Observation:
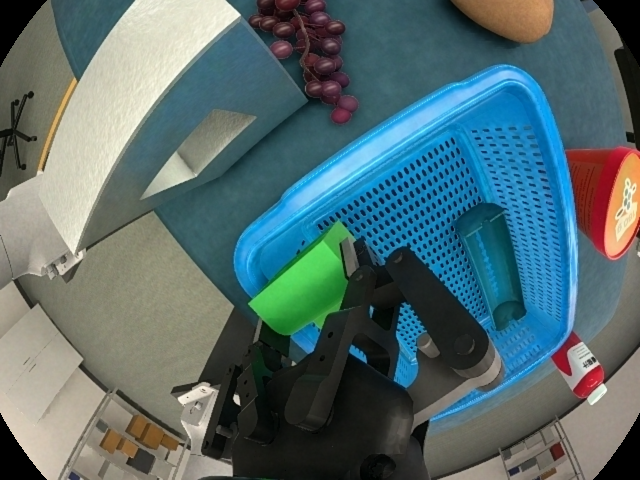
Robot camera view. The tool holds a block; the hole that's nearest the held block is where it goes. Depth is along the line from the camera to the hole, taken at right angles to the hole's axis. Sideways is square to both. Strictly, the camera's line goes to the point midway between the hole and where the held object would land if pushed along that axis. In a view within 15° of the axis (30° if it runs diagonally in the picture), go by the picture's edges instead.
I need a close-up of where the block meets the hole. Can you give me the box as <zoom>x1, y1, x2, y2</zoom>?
<zoom>50, 30, 400, 380</zoom>
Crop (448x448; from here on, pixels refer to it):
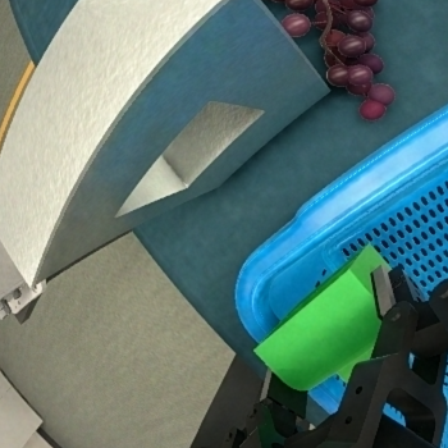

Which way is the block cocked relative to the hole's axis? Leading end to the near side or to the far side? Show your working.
If it were straight, the block would be seen about 107° from end-on
It's seen about 93° from end-on
Its back end leans 107 - 93 = 14° to the near side, so its leading end points to the far side
Answer: Far side

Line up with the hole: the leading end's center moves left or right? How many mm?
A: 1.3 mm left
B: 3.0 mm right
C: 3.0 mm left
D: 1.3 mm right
C

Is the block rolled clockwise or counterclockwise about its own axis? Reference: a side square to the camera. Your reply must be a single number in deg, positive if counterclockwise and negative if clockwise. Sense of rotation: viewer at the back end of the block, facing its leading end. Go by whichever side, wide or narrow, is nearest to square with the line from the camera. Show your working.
Across its leading end, its midline runs from (277, 324) to (361, 252)
Square to the camera, that would run from (271, 331) to (361, 251)
So it's rolled about 24° counterclockwise
Answer: 24

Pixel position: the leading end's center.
(316, 291)

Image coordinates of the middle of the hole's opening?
(194, 155)

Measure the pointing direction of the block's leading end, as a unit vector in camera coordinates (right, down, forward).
[-0.66, -0.75, -0.06]

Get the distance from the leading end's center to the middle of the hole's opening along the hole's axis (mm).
88.7 mm

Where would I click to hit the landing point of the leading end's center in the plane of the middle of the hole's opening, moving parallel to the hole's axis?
(203, 156)
